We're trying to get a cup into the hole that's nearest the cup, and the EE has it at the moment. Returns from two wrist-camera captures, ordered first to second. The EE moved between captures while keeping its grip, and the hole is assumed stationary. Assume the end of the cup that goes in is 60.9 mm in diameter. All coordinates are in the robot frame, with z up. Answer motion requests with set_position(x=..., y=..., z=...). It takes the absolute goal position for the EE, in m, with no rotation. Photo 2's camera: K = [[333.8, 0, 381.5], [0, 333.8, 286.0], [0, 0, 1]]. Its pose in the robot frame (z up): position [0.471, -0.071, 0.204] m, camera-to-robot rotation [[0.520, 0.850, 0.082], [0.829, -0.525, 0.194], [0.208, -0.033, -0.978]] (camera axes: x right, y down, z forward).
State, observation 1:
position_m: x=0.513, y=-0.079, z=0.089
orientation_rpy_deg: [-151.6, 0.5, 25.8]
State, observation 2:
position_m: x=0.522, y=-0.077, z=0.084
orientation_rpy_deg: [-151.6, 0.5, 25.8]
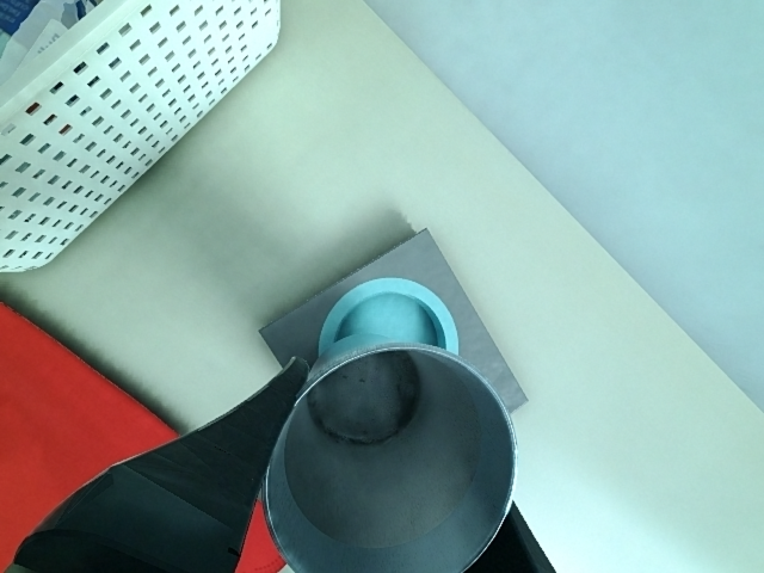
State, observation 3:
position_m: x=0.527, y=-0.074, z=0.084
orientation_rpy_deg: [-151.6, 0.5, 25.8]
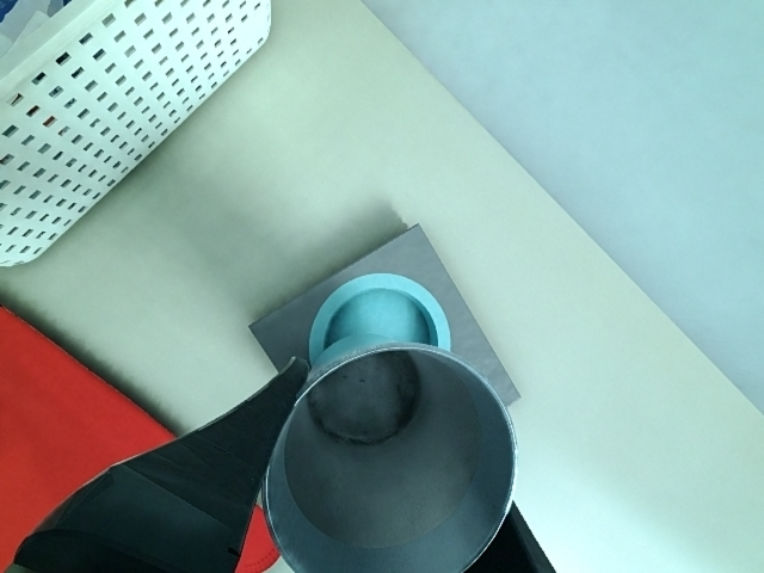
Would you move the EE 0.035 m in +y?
set_position(x=0.527, y=-0.039, z=0.084)
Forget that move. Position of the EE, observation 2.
x=0.522, y=-0.077, z=0.084
